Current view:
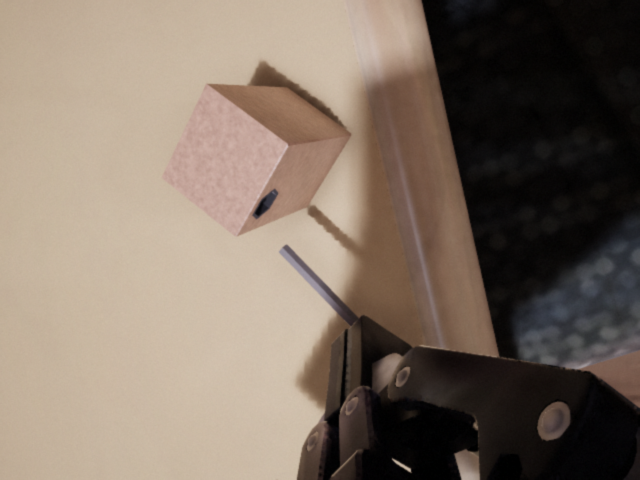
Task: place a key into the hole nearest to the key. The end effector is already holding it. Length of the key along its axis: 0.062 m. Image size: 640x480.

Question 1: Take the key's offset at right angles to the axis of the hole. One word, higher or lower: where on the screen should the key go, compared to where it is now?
higher

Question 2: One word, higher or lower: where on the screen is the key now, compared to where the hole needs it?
lower

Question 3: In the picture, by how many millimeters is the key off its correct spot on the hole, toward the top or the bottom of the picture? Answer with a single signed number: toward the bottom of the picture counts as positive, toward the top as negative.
+8 mm

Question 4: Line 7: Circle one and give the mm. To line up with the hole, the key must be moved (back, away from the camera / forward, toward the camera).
Forward, toward the camera, 12 mm

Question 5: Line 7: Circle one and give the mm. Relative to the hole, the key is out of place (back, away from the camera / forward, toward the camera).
Back, away from the camera, 12 mm

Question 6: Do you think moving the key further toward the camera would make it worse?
No

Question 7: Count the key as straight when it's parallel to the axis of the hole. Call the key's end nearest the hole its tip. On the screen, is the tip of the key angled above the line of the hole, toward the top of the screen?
Yes
